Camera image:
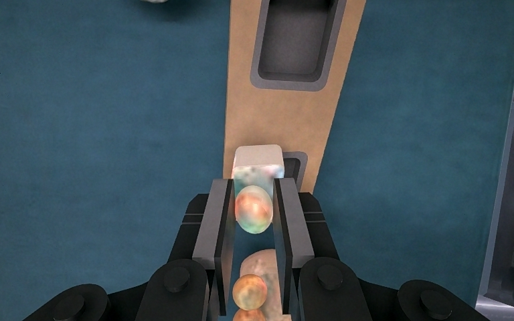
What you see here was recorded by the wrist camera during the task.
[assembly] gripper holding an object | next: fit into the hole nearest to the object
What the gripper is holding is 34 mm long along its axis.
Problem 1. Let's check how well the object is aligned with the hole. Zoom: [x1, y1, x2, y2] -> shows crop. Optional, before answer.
[170, 70, 360, 260]
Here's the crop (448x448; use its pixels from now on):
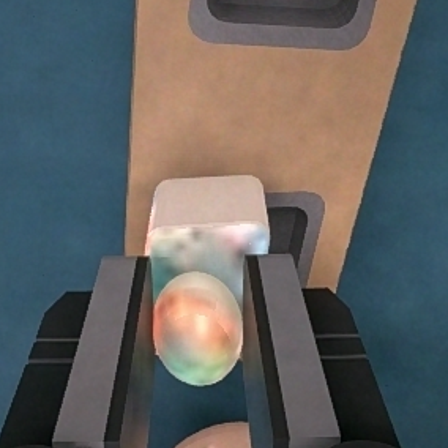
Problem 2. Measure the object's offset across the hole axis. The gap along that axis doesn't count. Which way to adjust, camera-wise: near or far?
Far.
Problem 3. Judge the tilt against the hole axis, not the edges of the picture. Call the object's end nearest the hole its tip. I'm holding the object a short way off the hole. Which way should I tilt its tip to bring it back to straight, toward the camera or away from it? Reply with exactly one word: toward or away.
toward
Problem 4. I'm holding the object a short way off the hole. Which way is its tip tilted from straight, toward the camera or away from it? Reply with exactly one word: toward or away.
away
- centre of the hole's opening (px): (238, 267)
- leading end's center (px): (199, 235)
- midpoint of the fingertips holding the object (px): (198, 334)
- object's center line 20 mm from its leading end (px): (197, 297)
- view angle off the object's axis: 30.7 degrees
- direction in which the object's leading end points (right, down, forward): [0.01, -0.48, 0.88]
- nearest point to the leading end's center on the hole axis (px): (238, 278)
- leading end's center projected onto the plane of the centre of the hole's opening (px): (200, 225)
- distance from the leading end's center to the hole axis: 13.1 mm
